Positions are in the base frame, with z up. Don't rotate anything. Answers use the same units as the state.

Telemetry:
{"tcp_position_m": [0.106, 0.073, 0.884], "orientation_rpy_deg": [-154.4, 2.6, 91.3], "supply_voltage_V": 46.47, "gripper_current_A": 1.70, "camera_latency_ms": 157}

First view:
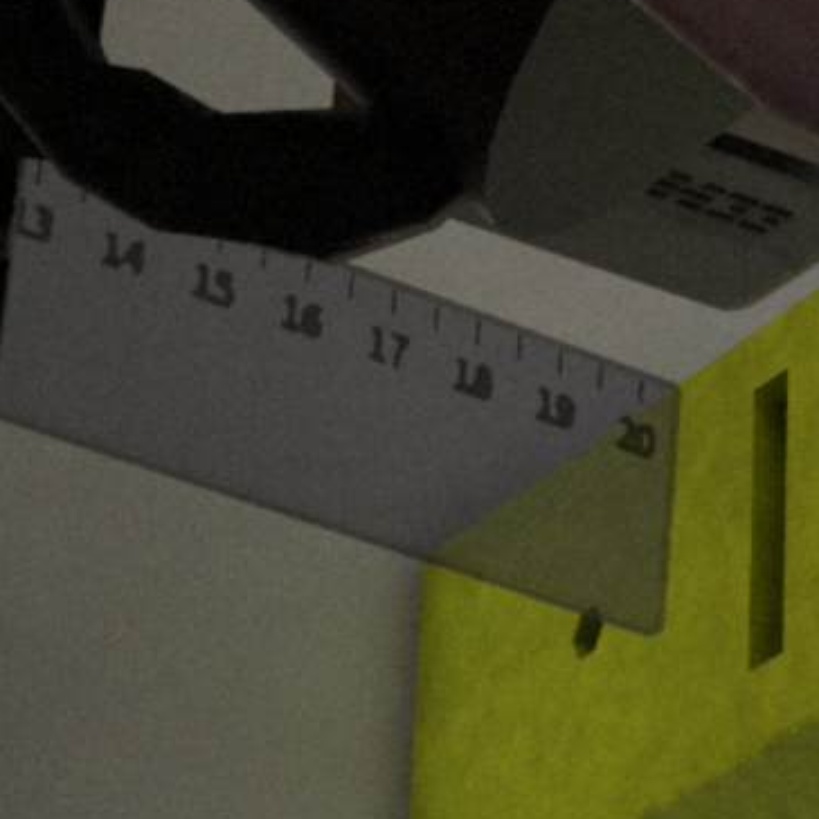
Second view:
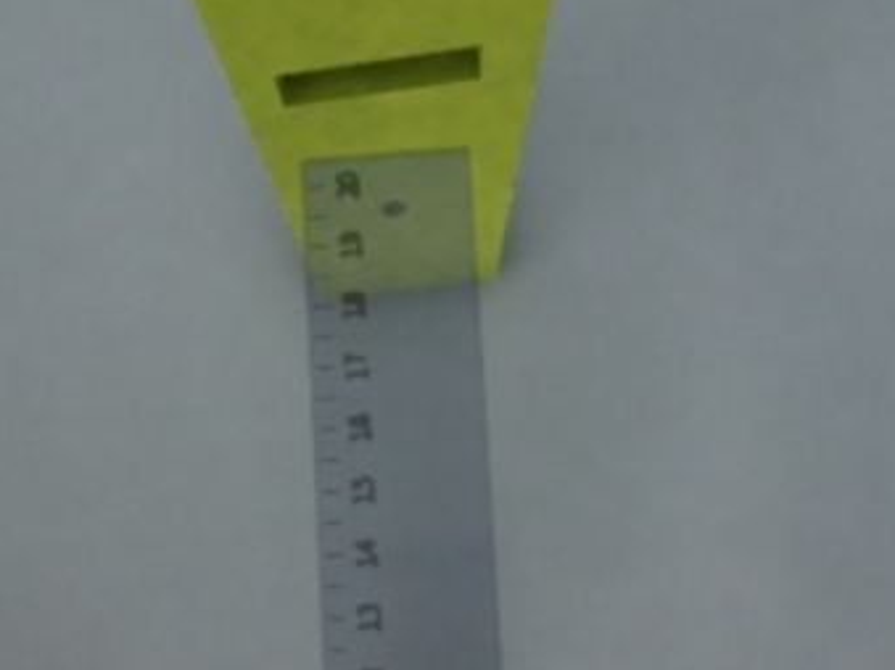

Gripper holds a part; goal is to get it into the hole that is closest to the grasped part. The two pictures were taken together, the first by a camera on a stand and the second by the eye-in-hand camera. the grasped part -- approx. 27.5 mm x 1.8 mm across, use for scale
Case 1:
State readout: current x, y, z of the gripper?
[0.106, 0.073, 0.884]
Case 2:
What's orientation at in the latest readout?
[-154.4, 2.6, 91.3]
